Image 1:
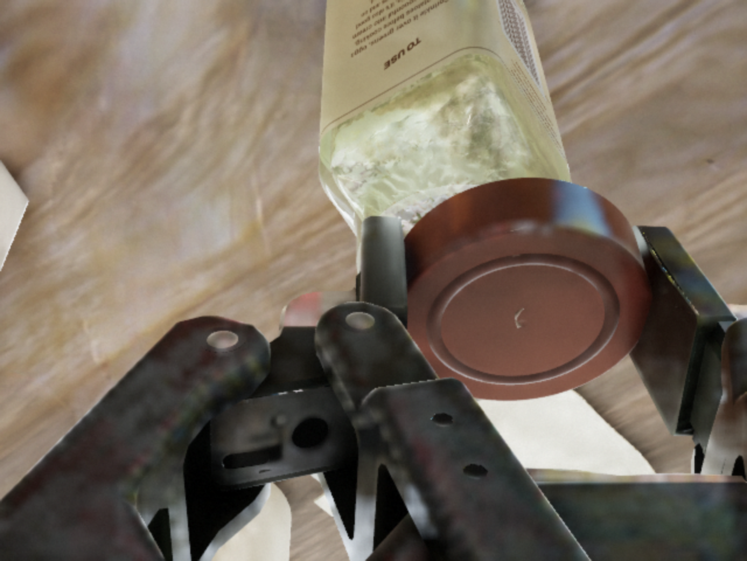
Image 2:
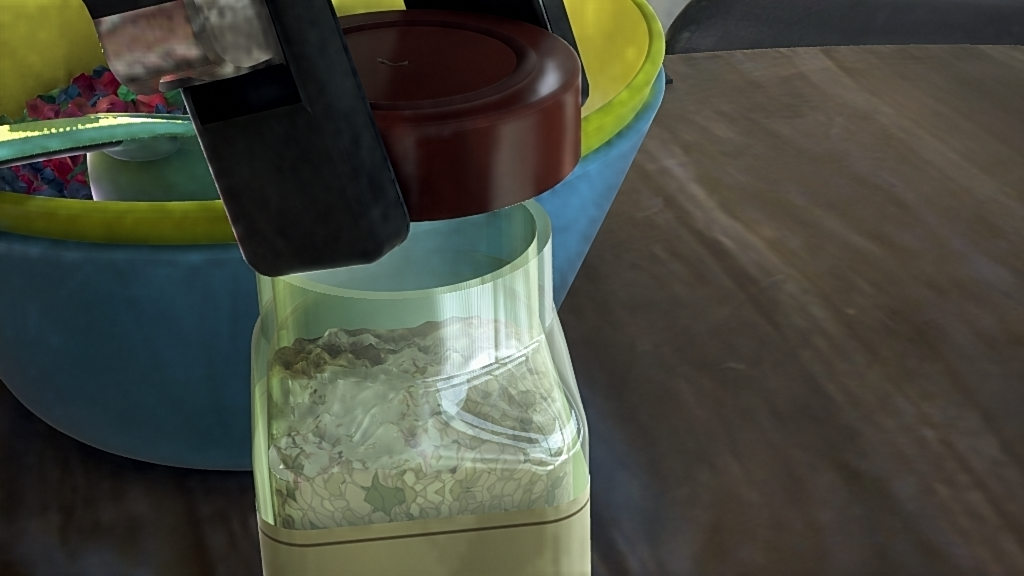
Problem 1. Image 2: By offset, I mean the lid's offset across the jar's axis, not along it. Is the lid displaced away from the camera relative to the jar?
Yes
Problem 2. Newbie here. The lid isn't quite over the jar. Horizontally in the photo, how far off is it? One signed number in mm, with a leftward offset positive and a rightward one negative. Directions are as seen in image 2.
-1.7 mm
